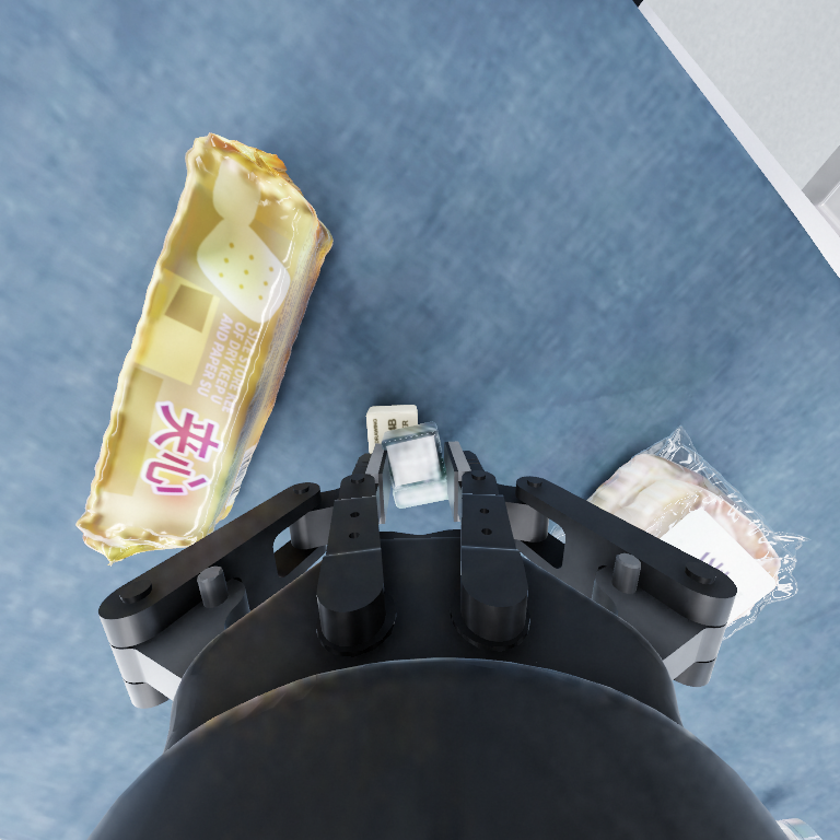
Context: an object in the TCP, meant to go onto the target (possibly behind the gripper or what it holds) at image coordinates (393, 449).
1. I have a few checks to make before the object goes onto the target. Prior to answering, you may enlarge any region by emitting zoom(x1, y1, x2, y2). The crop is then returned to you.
zoom(360, 370, 530, 540)
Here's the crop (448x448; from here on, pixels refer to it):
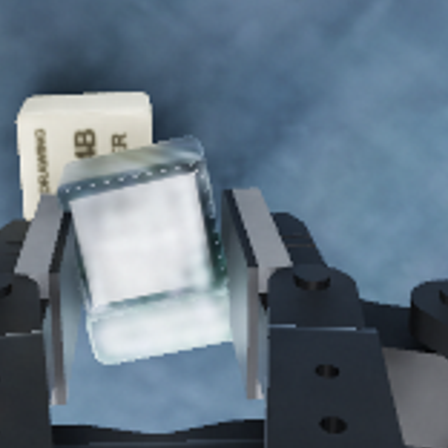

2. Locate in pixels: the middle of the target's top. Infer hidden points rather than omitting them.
(89, 209)

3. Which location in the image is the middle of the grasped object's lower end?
(149, 231)

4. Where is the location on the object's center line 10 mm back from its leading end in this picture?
(149, 252)

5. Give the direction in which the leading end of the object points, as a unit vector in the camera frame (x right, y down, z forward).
[-0.02, -0.27, 0.96]

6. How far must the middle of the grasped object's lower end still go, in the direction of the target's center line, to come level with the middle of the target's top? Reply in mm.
3 mm

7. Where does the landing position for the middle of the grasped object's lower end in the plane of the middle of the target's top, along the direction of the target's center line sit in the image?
(148, 226)

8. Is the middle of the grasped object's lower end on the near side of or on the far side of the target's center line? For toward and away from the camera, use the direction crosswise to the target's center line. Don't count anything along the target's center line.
far side

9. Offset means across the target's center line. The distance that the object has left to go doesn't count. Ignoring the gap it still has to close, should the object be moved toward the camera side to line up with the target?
Yes

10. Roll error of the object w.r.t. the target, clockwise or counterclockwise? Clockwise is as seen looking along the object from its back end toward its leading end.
counterclockwise

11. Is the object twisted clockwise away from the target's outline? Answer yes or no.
No

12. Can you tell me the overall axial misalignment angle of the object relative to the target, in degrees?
1
